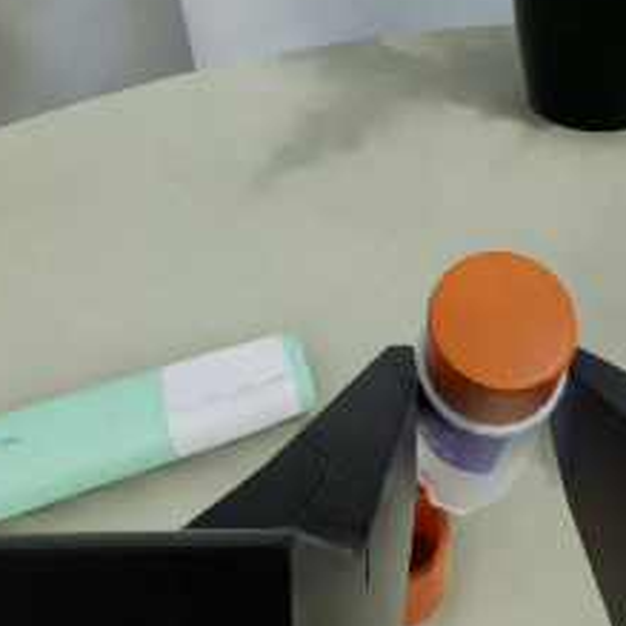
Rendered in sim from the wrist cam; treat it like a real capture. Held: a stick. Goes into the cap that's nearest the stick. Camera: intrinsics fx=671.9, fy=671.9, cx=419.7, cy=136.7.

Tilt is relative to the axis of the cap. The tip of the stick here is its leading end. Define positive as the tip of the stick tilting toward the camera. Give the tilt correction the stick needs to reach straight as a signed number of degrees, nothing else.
21

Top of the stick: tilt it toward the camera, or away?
Away

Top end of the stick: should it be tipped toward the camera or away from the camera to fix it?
away

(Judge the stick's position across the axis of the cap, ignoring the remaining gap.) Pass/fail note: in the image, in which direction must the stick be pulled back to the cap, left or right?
Left

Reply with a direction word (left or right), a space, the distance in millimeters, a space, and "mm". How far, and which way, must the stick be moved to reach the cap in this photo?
left 13 mm

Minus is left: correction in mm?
-13 mm

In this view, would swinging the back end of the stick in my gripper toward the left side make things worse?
No

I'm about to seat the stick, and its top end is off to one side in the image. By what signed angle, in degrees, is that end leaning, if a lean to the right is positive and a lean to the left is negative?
2°

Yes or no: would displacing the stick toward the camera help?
Yes

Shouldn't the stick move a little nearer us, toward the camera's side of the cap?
Yes

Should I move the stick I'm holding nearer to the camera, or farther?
I should move it nearer.
